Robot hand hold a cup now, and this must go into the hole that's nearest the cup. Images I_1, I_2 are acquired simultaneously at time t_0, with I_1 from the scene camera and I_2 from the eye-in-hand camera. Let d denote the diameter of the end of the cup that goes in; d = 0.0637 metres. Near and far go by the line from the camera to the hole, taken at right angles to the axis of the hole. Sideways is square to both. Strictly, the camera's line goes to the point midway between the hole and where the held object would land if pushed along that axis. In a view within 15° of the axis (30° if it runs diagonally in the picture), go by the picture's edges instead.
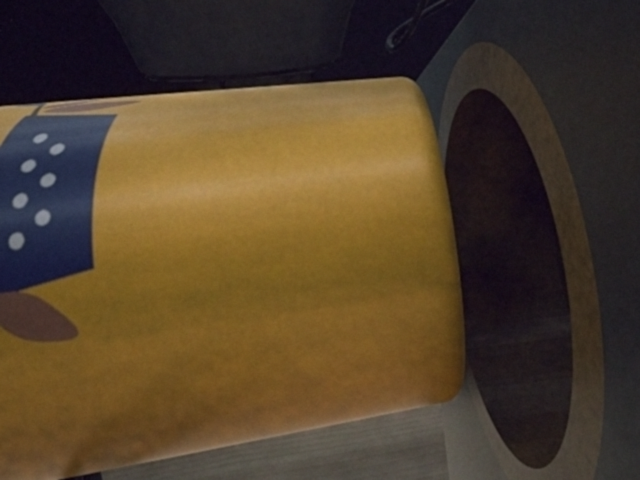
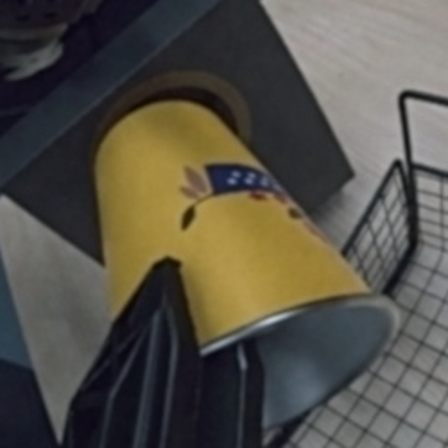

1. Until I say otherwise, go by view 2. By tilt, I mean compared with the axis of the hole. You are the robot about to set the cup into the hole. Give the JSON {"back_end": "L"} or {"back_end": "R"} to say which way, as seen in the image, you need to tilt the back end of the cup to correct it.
{"back_end": "R"}

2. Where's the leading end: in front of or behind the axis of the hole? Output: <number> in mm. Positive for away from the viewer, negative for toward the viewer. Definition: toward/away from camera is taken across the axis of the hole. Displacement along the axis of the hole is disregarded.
-6.5

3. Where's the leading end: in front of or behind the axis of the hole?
in front

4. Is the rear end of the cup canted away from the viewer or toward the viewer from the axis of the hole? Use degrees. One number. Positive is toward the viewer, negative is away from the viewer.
-2

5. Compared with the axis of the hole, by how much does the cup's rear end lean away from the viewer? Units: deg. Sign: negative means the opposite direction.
+2
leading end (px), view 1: [435, 236]
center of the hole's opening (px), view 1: [487, 273]
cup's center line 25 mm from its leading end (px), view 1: [305, 254]
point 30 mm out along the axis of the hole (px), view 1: [321, 294]
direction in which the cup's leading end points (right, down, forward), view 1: [0.98, -0.14, -0.12]
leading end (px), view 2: [162, 157]
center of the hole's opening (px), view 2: [174, 151]
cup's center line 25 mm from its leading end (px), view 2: [179, 195]
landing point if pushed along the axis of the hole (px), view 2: [156, 148]
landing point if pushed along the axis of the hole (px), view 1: [475, 231]

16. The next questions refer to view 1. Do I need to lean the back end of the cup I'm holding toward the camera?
Yes.

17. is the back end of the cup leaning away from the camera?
yes
